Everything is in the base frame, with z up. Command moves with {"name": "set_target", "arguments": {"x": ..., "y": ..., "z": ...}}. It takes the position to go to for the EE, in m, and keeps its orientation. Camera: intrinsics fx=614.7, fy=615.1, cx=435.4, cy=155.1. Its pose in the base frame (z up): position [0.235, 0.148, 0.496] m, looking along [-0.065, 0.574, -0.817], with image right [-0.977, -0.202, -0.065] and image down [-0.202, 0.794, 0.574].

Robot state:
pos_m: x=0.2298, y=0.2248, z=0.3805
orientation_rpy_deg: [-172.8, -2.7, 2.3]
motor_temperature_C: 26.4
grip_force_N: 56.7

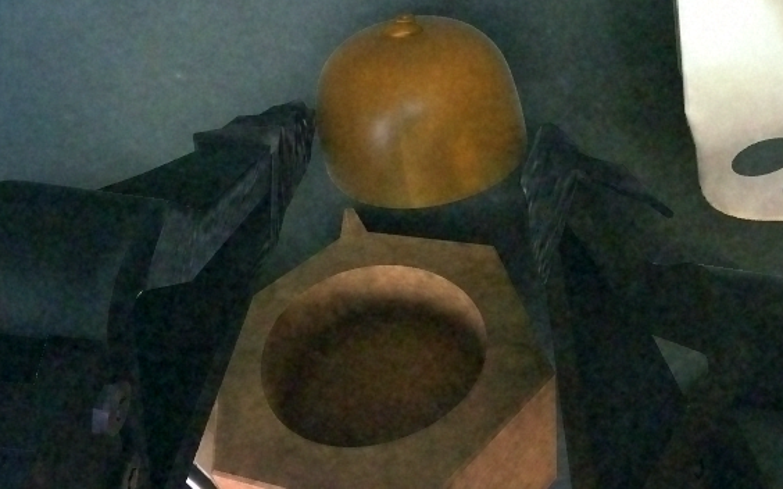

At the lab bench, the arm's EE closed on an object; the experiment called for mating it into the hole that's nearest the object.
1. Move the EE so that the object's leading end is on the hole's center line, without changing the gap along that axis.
{"name": "set_target", "arguments": {"x": 0.2429, "y": 0.2292, "z": 0.4078}}
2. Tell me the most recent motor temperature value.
26.4 C
